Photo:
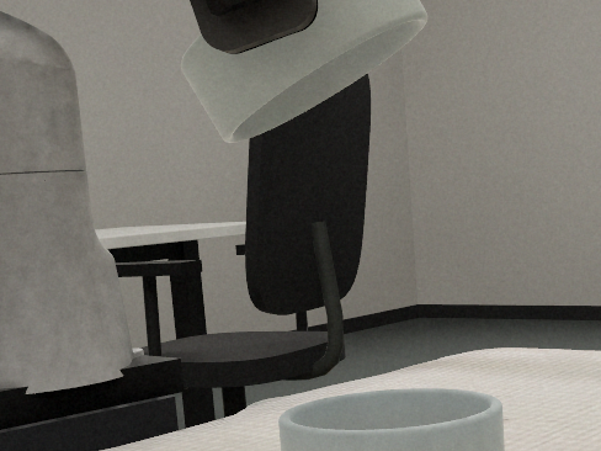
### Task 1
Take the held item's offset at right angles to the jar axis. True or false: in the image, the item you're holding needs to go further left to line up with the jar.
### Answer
False
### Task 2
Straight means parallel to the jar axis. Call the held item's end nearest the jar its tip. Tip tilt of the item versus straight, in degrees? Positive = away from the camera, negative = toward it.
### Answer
-3°
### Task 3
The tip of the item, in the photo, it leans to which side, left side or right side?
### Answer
right
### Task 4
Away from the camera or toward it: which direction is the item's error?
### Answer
Away from the camera.
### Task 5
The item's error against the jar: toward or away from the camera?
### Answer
Away
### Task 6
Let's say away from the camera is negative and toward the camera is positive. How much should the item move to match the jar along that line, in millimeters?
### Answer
+26.1 mm
